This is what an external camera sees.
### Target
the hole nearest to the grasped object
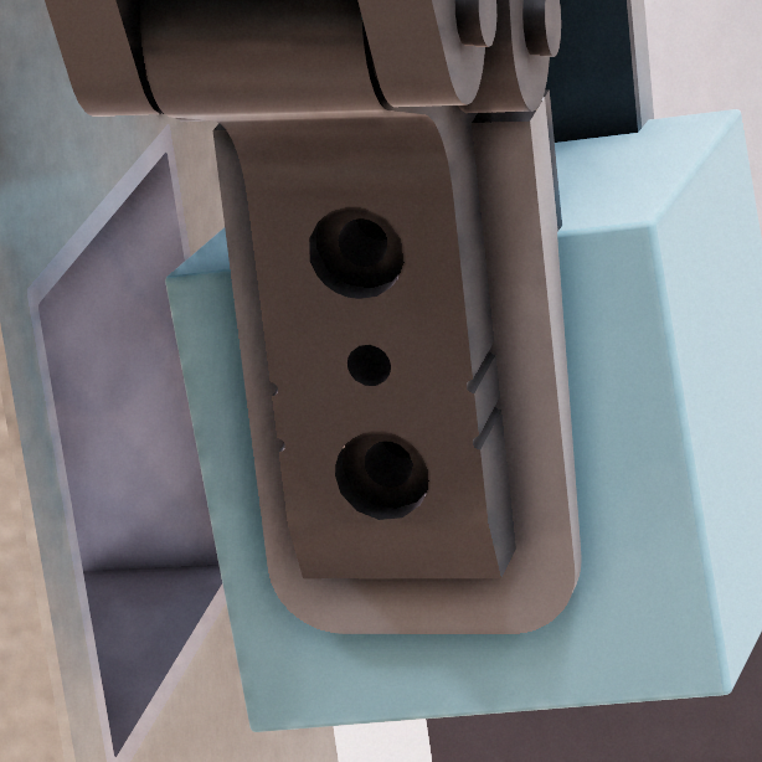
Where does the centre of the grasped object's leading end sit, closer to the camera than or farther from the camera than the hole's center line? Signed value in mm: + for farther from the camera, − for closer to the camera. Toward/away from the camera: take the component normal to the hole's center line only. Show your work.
Leading end at (273, 436), hole at (142, 443)
Gap along the axis ≈ 10.2 mm
Pushed straight in, it lands at (143, 443)
Its miss has a component of 0.8 px farther from the camera
Scale that way ≈ 3.89 px/mm
Offset = 0.8 / 3.89 = 0.2 mm
=> 0.2
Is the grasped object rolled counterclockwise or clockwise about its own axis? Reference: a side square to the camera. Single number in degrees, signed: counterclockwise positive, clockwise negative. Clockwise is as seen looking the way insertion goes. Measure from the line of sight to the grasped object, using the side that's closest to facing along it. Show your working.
Across its leading end, its midline runs from (232, 216) to (313, 651)
Square to the camera, that would run from (250, 209) to (296, 664)
So it's rolled about 15° counterclockwise
=> 15
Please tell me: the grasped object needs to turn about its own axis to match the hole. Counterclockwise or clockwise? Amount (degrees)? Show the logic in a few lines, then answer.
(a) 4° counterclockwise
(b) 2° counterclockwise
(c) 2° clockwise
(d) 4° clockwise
Across its leading end, its midline runs from (232, 216) to (313, 651)
Matched to the hole, that would run from (227, 221) to (317, 645)
So it's rolled about 4° clockwise
=> a
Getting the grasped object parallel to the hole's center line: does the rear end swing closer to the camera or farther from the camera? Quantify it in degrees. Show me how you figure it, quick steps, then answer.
Leading end at (273, 436)
30 mm back along its center line: (664, 396)
If it were straight, that would be at (669, 414)
The difference has a component of 3.3 px closer to the camera
At about 2.42 px/mm, that's 3.3 / 2.42 = 1.4 mm
Its rear end leans asin(1.4 / 30) = 3° that way, so its leading end points farther from the camera
=> Farther, 3°
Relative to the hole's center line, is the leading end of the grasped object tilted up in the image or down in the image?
Down
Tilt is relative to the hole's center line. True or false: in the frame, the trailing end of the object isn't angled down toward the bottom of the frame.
True
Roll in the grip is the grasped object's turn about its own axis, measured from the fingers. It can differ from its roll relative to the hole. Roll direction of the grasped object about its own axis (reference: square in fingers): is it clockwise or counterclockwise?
Clockwise
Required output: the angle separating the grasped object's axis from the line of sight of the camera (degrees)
72°
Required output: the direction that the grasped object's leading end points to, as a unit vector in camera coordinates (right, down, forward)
[-0.95, 0.11, 0.30]
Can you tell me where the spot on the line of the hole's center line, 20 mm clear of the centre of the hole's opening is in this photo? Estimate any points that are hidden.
(400, 429)
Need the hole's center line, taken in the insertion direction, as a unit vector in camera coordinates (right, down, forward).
[-0.96, 0.06, 0.26]
